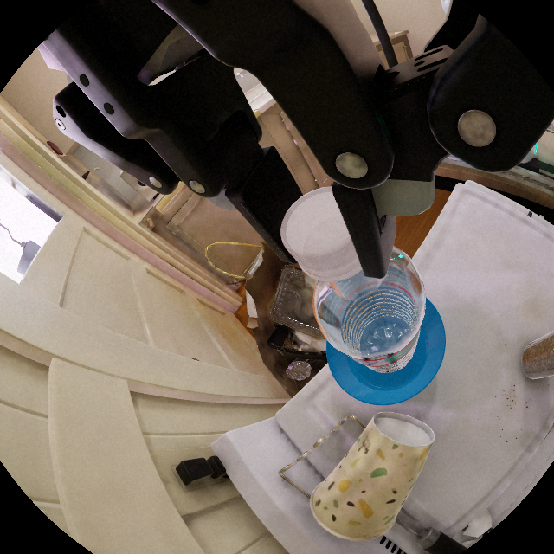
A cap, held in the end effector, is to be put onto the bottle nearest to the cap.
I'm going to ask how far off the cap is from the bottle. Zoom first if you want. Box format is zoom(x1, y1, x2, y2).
zoom(270, 210, 400, 340)
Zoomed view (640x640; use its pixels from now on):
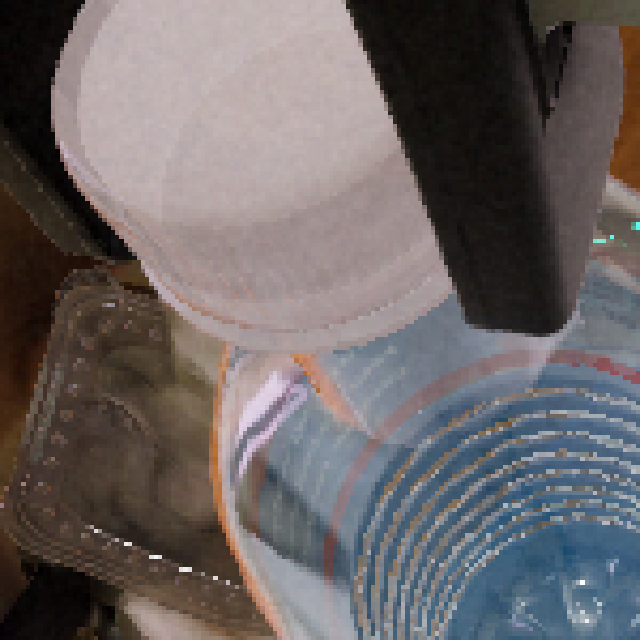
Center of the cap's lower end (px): x=318, y=165
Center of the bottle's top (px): x=386, y=205
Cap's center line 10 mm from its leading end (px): x=269, y=81
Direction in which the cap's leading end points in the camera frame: [0.50, 0.41, 0.77]
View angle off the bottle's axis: 35°
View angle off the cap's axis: 37°
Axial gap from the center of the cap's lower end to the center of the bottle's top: 6.9 mm
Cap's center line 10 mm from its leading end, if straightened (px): x=271, y=76
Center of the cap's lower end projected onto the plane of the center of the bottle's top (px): x=345, y=217
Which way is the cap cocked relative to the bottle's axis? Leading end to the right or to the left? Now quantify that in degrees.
1° right
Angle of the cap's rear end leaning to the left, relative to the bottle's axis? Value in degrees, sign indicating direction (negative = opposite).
1
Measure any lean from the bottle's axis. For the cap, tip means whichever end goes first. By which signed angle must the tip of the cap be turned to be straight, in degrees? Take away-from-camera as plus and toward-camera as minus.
-2°
